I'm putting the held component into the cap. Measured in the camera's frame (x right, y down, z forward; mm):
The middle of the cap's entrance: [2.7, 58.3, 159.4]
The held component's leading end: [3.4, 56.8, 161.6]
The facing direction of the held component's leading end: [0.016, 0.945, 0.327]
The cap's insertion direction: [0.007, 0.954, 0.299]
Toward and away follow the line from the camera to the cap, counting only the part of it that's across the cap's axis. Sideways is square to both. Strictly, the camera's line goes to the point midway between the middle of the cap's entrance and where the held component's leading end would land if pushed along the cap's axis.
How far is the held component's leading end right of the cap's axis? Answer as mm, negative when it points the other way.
0.6
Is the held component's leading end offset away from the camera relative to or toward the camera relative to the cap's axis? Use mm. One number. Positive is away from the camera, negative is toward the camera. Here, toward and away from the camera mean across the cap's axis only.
2.6
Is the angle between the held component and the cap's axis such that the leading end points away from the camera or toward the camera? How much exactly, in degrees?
Away, 1.7 degrees
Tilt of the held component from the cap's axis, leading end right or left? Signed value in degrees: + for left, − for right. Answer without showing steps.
-0.5
